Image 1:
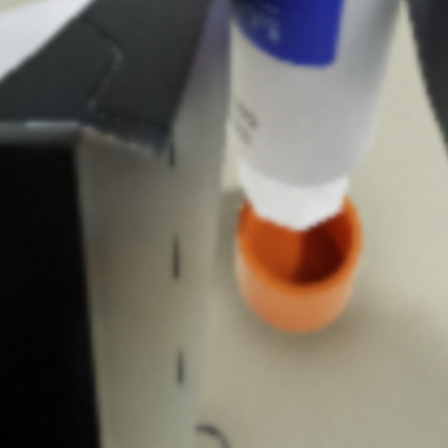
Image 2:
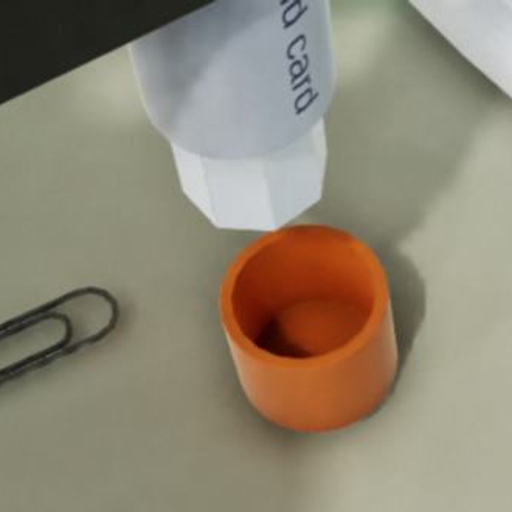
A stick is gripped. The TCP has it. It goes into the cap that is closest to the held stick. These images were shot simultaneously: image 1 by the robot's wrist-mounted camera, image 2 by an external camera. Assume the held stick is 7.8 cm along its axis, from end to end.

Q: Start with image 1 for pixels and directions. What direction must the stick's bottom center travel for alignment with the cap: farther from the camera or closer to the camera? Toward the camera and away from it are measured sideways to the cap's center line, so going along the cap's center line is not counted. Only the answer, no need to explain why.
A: Farther
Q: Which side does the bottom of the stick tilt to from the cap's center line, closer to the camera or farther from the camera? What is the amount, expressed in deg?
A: Closer, 2 deg
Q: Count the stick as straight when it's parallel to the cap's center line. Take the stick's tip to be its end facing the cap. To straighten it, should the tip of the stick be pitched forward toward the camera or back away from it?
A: The tip should be pitched back away from the camera.
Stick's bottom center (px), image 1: [293, 175]
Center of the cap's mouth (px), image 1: [299, 230]
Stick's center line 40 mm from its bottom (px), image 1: [310, 16]
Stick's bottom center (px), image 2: [255, 171]
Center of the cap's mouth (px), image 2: [303, 295]
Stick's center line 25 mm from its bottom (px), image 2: [228, 28]
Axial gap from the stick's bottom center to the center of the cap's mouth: 0.0254 m
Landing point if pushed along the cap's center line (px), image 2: [283, 286]
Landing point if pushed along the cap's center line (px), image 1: [288, 243]
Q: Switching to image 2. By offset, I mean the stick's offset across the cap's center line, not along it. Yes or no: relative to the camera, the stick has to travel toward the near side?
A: Yes
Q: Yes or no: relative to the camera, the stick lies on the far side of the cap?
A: Yes
